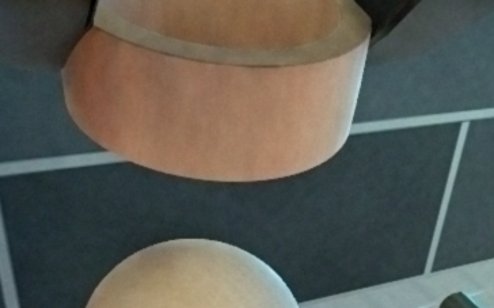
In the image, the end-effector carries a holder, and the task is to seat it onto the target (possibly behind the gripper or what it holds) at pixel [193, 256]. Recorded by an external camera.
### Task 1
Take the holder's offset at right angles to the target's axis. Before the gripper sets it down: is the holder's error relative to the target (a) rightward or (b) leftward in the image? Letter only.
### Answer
a
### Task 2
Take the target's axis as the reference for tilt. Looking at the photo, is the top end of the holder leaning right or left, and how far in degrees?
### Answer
Right, 2°
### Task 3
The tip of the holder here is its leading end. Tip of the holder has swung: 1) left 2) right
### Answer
1
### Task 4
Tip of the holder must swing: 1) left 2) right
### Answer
2
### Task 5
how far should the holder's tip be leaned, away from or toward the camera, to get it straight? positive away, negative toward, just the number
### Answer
-7°
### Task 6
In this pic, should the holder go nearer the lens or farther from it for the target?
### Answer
Farther
